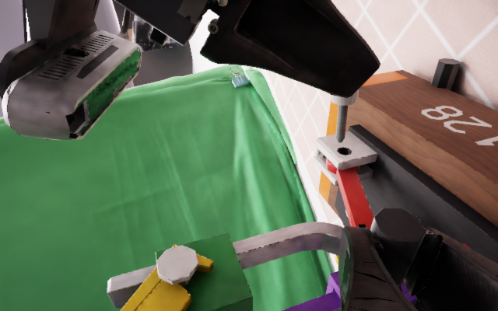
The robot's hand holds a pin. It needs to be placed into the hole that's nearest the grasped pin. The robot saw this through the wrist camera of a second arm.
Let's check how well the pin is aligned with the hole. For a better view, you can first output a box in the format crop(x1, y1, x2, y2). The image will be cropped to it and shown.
crop(280, 70, 380, 170)
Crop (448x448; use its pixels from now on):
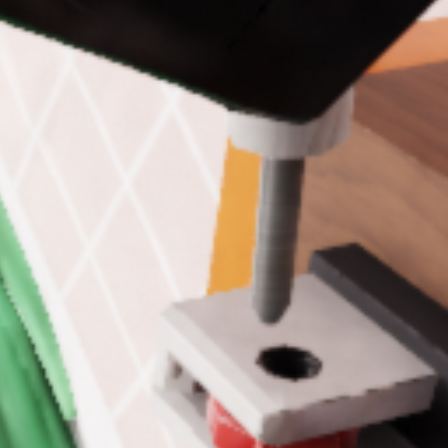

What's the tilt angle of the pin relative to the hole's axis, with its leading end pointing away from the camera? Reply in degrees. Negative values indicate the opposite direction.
+2

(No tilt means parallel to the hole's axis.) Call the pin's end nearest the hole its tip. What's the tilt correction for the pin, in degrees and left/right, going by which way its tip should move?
4° left

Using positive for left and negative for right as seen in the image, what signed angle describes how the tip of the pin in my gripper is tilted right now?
-4°

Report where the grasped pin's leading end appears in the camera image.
(268, 320)

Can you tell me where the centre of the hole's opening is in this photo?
(289, 363)

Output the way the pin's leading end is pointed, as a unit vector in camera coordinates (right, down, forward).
[0.10, 0.81, 0.57]

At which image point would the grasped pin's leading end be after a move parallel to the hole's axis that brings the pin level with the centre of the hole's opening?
(262, 359)
